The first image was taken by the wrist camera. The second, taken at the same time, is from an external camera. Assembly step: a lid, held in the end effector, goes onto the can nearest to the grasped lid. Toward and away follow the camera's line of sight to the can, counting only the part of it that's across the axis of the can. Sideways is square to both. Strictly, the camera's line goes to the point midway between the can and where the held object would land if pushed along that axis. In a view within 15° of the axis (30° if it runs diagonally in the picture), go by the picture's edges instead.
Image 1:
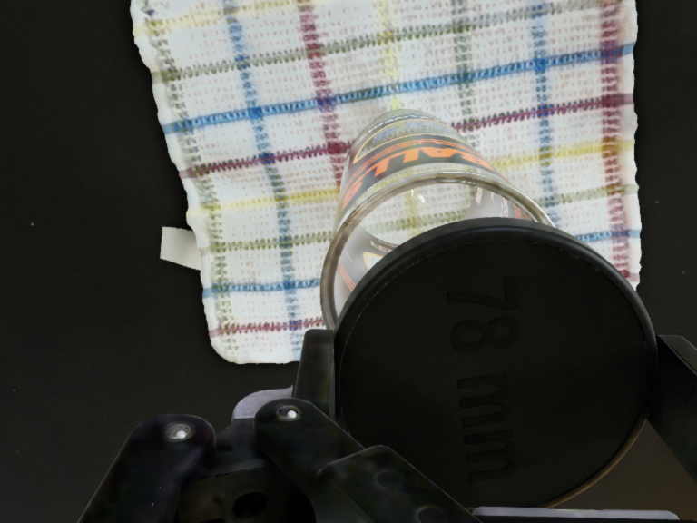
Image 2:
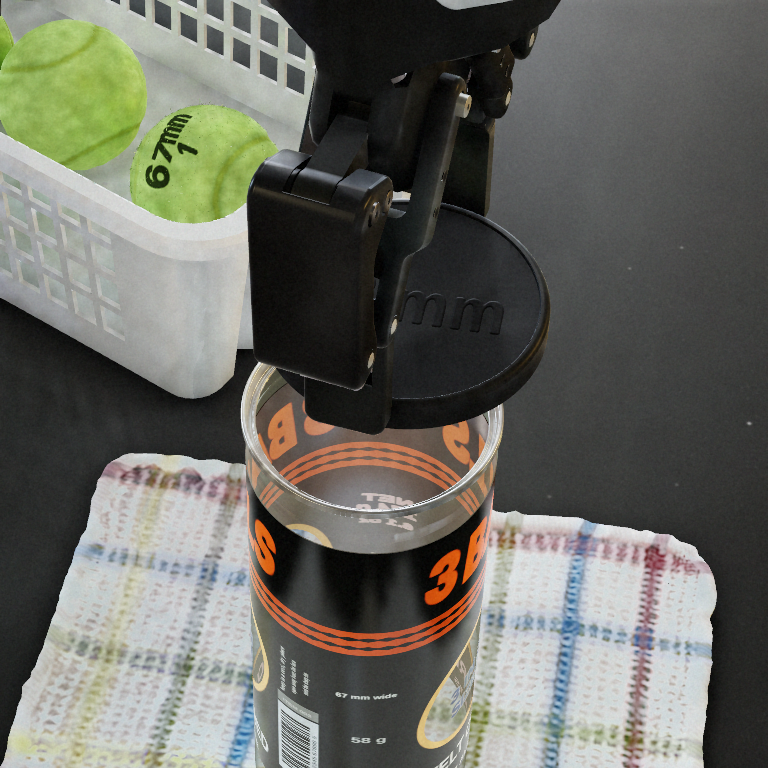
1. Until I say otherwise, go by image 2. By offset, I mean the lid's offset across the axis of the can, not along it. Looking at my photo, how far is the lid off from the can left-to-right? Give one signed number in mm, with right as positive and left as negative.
+7.9 mm
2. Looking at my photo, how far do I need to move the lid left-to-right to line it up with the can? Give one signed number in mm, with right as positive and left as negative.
-7.9 mm
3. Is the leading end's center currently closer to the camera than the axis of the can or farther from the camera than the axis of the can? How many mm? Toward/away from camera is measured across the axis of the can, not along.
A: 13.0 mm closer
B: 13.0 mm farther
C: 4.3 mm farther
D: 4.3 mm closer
C
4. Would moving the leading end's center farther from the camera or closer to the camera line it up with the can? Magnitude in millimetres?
closer, 4.3 mm
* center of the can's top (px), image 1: (444, 295)
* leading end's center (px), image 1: (485, 368)
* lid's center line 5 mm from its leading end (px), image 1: (488, 377)
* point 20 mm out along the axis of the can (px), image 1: (453, 323)
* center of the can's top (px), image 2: (372, 409)
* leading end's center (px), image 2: (404, 320)
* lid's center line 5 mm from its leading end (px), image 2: (405, 308)
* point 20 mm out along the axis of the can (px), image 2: (374, 362)
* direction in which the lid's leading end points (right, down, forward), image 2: [-0.02, 0.66, 0.75]
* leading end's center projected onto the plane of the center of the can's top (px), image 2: (400, 399)
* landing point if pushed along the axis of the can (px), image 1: (465, 315)
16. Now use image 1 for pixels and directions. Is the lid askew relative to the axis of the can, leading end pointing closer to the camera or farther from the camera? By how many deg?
0°
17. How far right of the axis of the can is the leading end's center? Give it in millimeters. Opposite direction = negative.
+3.9
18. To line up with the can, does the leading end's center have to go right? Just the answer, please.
no
